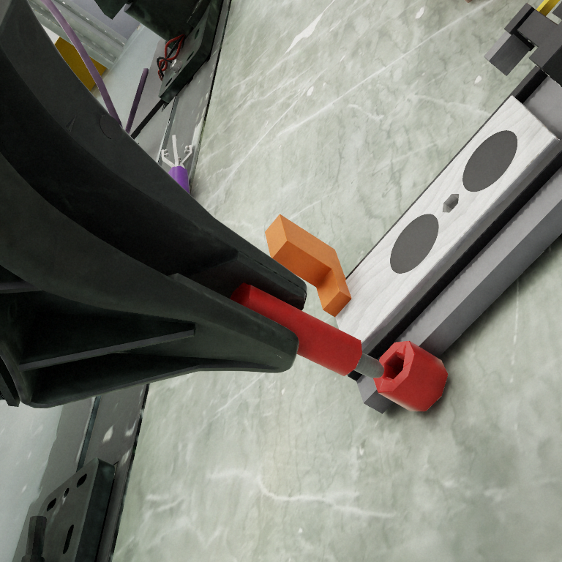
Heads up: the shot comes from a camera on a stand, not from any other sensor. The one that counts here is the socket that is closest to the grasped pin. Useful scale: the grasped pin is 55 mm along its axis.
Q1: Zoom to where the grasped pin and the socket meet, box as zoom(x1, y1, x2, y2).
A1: zoom(320, 300, 430, 410)
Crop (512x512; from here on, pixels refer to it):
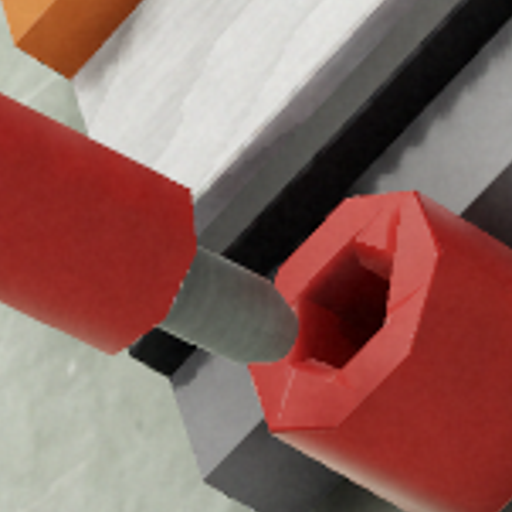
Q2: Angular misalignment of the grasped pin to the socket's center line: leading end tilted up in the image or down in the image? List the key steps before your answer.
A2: Leading end at [282, 337]
20 mm back along its center line: [55, 226]
If it were straight, that would be at [58, 205]
The difference has a component of 18.6 px down in the image
At about 15.39 px/mm, that's 18.6 / 15.39 = 1.2 mm
Its back end leans asin(1.2 / 20) = 3° that way, so its leading end points up in the image
Final answer: up
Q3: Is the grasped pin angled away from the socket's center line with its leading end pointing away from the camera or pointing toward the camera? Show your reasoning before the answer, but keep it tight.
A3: If it were straight, the grasped pin would be seen about 57° from end-on
It's seen about 55° from end-on
Its back end leans 57 - 55 = 2° toward the camera, so its leading end points away from the camera
Final answer: away
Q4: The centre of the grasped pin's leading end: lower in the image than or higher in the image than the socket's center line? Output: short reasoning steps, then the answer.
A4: Leading end at [282, 337], socket at [340, 310]
Gap along the axis ≈ 5.3 mm
Pushed straight in, it lands at [340, 371]
Its miss has a component of 52.9 px down in the image
Scale that way ≈ 14.69 px/mm
Offset = 52.9 / 14.69 = 3.6 mm
Final answer: lower
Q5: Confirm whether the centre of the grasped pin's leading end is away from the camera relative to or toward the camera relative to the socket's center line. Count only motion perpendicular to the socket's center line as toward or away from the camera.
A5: toward
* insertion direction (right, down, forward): [0.78, 0.47, 0.41]
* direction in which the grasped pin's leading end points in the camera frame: [0.79, 0.41, 0.45]
